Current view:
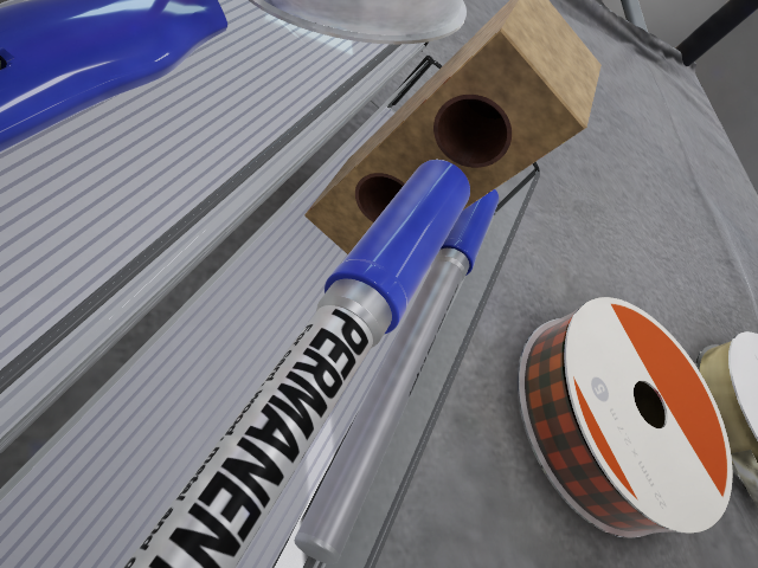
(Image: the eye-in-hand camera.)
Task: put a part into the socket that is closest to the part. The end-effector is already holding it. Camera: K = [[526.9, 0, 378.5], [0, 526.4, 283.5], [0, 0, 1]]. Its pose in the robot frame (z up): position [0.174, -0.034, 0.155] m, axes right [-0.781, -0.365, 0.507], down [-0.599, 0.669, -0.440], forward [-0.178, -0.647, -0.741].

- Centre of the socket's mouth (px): [471, 132]
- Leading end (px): [442, 185]
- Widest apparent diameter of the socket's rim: 70 px
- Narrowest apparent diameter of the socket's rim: 63 px
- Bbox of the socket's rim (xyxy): [437, 98, 507, 163]
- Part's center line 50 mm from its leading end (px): [353, 315]
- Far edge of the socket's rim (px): [457, 159]
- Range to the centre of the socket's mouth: 15.2 cm
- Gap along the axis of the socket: 17.9 mm
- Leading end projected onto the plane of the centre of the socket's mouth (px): [460, 150]
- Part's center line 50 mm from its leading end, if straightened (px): [370, 323]

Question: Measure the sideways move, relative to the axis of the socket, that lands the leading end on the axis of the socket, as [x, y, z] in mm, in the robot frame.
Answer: [1.3, 0.0, 6.5]

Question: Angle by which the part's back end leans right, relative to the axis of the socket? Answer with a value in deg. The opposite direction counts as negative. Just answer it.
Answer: -4

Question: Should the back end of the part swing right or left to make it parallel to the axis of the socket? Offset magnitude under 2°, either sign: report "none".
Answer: Right

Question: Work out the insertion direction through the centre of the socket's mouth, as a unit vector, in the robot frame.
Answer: [0.00, -1.00, 0.00]

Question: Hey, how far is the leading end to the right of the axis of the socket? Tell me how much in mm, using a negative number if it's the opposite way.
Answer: -0.5

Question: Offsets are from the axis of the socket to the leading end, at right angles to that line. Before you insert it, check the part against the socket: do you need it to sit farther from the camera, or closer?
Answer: Closer

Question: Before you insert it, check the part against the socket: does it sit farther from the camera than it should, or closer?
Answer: Farther

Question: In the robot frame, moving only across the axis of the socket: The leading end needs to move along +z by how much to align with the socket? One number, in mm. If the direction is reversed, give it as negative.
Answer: 6.5

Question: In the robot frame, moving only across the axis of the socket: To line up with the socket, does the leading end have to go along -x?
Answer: No
